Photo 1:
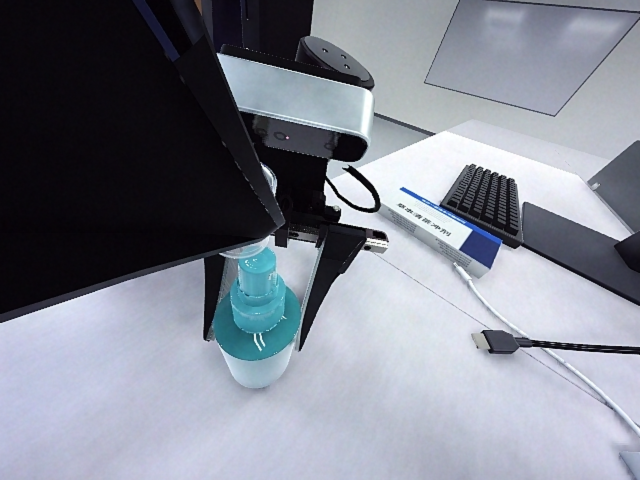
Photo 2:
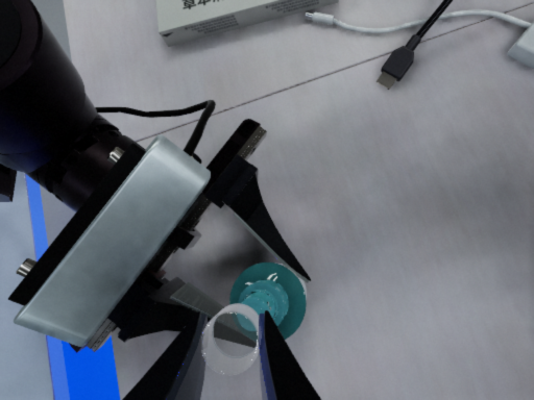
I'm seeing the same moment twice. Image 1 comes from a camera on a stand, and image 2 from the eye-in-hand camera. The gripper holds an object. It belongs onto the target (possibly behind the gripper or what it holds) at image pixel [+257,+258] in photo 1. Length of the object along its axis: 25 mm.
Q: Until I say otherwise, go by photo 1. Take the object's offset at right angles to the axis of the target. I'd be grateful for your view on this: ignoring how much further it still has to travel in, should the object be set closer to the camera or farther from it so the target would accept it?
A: closer

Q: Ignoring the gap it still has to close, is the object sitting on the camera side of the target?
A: No

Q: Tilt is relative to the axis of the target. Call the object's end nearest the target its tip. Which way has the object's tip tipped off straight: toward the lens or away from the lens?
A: Away from the lens, by 7.4°.

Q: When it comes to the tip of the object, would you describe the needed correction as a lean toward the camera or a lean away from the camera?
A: Toward

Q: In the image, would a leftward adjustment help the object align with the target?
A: No

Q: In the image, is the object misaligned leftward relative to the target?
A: Yes

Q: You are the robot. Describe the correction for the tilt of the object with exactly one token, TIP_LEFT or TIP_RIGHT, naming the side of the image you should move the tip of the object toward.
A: TIP_RIGHT

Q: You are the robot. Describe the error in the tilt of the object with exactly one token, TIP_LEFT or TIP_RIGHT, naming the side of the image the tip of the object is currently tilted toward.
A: TIP_LEFT

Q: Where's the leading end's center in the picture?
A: (239, 234)

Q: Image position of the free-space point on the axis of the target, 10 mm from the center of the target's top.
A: (256, 240)

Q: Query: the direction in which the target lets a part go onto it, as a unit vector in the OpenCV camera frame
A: [-0.18, 0.71, 0.68]

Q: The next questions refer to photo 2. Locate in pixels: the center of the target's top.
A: (252, 314)

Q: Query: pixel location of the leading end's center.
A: (237, 330)

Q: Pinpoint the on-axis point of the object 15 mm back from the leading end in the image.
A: (233, 336)

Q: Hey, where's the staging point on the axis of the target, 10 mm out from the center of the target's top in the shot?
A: (248, 318)

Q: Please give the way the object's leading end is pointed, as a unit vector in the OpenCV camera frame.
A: [-0.01, 0.27, 0.96]

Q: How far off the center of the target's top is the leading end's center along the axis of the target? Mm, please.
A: 10 mm

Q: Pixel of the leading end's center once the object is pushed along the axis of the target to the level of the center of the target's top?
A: (242, 325)

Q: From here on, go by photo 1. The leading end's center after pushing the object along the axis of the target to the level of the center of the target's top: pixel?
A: (242, 254)
